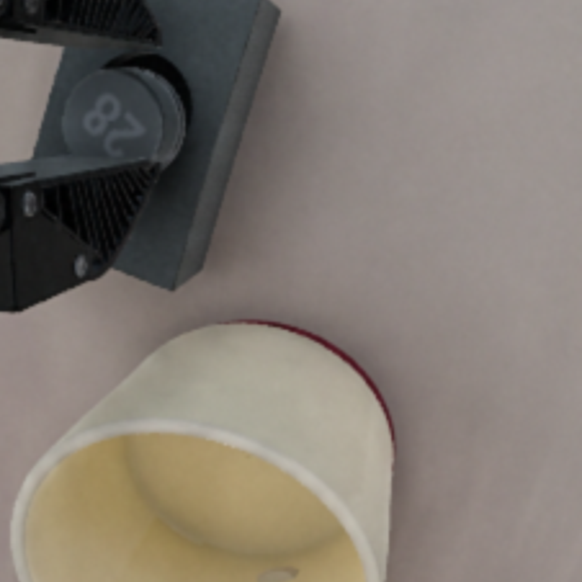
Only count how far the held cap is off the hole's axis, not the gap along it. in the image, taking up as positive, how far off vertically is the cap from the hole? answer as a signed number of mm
-4 mm
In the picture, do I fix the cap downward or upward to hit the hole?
Fix it upward in the picture.
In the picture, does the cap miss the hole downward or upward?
It misses downward in the picture.
